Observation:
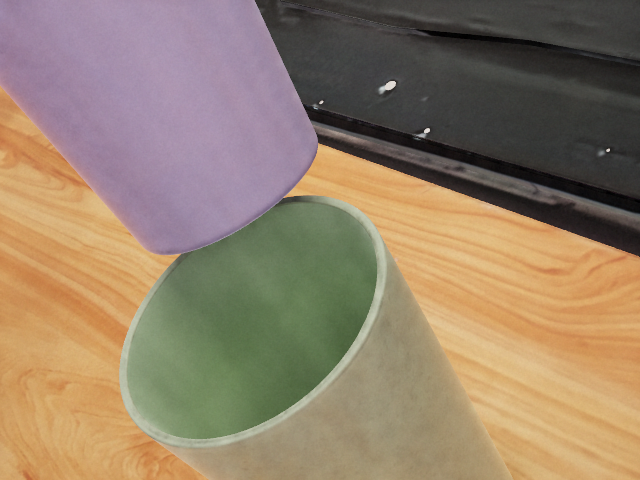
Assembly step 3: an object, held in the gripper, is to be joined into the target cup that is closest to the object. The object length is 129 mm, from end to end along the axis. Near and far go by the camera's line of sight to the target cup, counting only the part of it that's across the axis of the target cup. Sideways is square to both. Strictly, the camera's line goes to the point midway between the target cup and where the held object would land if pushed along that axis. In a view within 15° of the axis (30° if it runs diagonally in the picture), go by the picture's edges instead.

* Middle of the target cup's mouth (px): (247, 313)
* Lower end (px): (231, 193)
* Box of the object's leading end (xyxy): [145, 132, 320, 258]
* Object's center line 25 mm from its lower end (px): (187, 125)
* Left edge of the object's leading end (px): (146, 251)
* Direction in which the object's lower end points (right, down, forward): [0.49, 0.77, 0.41]
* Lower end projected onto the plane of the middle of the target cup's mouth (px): (253, 220)
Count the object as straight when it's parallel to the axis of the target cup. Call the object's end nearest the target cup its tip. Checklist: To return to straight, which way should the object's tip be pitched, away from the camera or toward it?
The tip should be pitched 14° away from the camera.
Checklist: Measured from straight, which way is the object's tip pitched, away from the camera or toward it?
The tip is pitched 14° toward the camera.
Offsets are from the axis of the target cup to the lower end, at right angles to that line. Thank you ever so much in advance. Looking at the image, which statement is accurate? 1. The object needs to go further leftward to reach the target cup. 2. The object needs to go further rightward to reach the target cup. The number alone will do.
1
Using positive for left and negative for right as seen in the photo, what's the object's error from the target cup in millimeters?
-19 mm
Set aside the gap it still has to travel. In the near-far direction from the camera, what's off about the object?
It's too far from the camera.
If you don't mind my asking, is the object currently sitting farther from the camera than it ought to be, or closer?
farther
